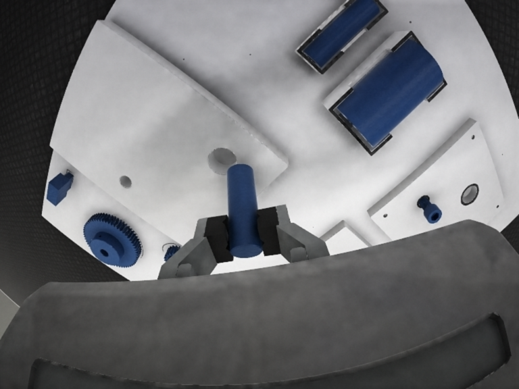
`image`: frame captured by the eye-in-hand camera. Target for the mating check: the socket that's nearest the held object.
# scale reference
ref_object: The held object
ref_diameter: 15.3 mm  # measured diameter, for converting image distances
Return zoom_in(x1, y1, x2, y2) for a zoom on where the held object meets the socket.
zoom_in(170, 140, 310, 280)
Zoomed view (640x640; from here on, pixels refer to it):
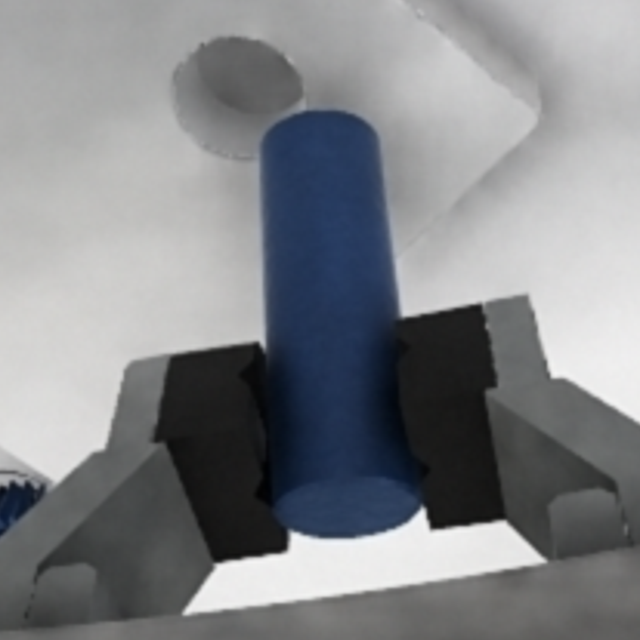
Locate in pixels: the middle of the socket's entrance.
[238, 100]
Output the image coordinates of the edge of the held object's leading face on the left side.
[259, 141]
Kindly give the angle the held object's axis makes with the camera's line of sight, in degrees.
49°
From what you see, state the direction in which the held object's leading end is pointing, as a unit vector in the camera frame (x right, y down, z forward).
[-0.10, -0.81, 0.58]
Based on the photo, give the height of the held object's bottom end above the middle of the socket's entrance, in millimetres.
6.9 mm
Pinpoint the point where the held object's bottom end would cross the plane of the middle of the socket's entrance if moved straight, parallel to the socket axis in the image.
[326, 124]
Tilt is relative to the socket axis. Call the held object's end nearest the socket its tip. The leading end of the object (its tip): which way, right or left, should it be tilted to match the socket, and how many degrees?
Right, 15°
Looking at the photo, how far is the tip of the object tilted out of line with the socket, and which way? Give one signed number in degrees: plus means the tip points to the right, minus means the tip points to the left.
-15°
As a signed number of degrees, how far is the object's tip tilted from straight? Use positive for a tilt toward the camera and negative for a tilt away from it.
+18°
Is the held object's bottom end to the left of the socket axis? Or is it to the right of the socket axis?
right
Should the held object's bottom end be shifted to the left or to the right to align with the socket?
left
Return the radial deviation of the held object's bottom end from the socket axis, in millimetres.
11.9 mm
